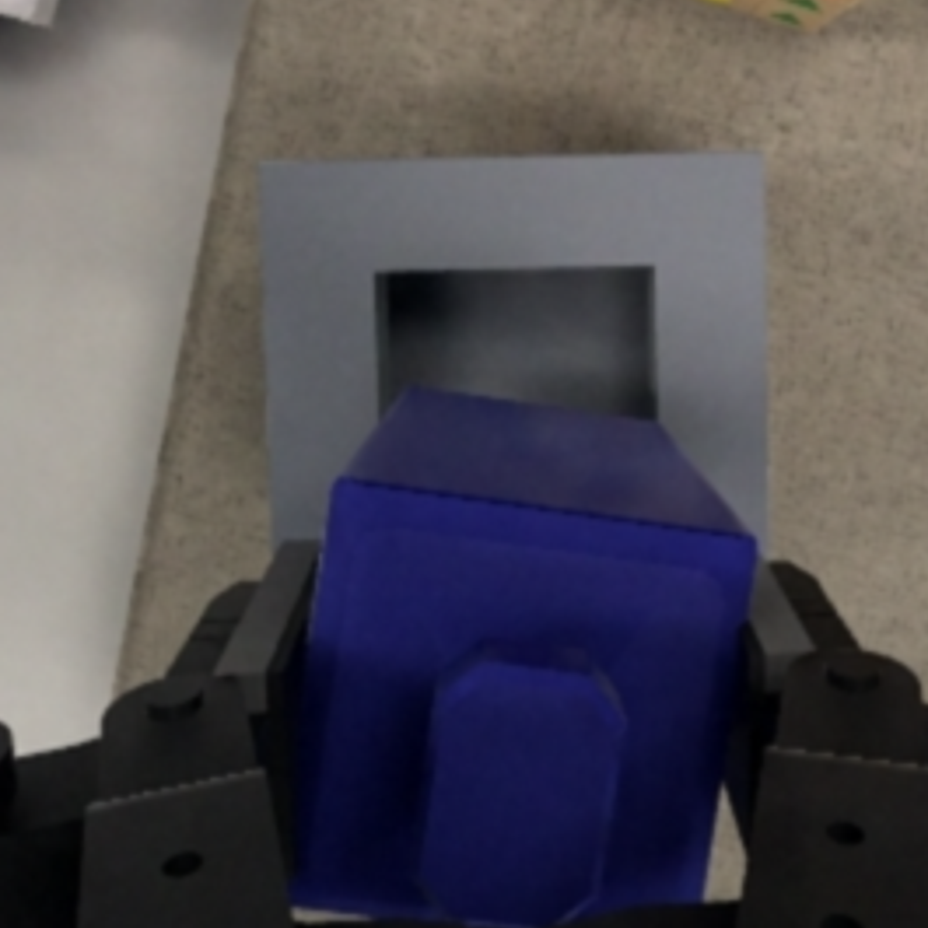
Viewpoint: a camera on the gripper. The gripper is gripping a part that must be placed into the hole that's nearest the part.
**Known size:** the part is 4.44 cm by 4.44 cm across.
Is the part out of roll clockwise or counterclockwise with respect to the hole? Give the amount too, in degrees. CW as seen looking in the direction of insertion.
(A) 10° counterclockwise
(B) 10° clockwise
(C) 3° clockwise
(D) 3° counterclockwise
B

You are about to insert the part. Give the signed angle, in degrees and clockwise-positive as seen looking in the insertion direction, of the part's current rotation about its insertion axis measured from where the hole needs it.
+10°

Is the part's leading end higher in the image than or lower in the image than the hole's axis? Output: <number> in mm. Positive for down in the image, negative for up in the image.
19.7

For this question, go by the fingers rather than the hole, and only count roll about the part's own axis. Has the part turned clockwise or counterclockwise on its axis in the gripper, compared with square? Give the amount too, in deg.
10° clockwise

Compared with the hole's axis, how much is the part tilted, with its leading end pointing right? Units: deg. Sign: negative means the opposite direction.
-2

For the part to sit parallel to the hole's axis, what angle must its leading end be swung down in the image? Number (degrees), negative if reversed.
-1

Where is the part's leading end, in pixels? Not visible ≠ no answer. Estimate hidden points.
(514, 532)

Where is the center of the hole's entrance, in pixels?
(518, 407)

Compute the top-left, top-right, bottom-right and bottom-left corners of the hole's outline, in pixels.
(372, 270), (656, 263), (661, 542), (381, 550)

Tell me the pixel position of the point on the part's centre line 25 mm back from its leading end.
(515, 574)

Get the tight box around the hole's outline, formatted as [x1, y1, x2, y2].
[372, 263, 661, 550]

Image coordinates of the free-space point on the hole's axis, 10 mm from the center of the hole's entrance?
(516, 417)

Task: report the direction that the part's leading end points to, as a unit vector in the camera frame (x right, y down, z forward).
[-0.05, -0.03, 1.00]

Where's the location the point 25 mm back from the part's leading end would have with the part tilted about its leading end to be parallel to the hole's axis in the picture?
(510, 578)

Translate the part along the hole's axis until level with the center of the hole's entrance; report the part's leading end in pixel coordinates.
(516, 517)
